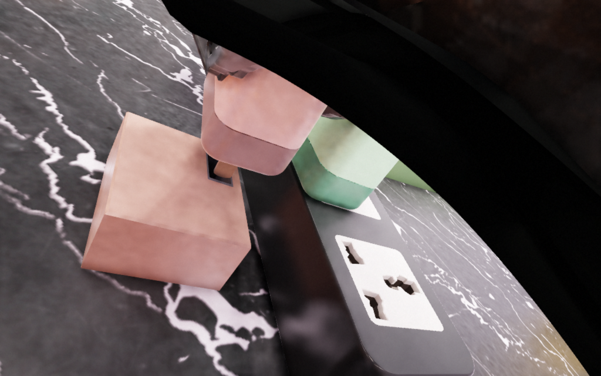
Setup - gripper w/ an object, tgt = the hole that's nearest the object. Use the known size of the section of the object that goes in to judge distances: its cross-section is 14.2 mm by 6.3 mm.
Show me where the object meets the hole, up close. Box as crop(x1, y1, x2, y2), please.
crop(140, 20, 330, 210)
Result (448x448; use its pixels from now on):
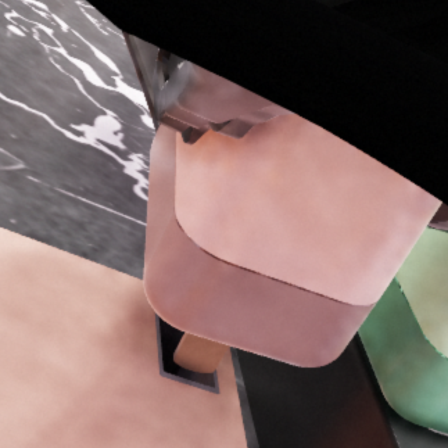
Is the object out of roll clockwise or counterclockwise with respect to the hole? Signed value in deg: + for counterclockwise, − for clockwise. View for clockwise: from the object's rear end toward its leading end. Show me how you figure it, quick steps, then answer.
Across its leading end, its midline runs from (170, 332) to (211, 344)
Matched to the hole, that would run from (170, 332) to (211, 343)
So it's rolled about 2° clockwise
=> -2
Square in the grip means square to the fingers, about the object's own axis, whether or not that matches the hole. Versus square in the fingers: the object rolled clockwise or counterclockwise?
clockwise
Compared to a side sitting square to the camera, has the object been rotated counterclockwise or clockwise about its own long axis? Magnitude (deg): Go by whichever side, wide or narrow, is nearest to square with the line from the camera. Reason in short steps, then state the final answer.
Across its leading end, its midline runs from (170, 332) to (211, 344)
Square to the camera, that would run from (172, 328) to (210, 348)
So it's rolled about 18° counterclockwise
=> counterclockwise, 18°
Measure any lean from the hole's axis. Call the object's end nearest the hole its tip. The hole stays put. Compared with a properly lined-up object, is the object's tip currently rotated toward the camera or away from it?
The tip is rotated 7° away from the camera.
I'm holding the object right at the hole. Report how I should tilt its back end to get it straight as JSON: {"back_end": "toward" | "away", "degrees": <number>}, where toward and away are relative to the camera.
{"back_end": "away", "degrees": 7}
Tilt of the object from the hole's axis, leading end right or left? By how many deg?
right, 2°
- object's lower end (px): (191, 338)
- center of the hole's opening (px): (186, 346)
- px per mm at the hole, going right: 6.8
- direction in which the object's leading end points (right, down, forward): [-0.50, 0.65, 0.57]
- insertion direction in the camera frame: [-0.54, 0.71, 0.46]
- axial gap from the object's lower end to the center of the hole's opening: 1.6 mm
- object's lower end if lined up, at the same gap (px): (190, 338)
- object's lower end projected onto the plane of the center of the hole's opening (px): (186, 346)
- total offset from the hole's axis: 0.1 mm
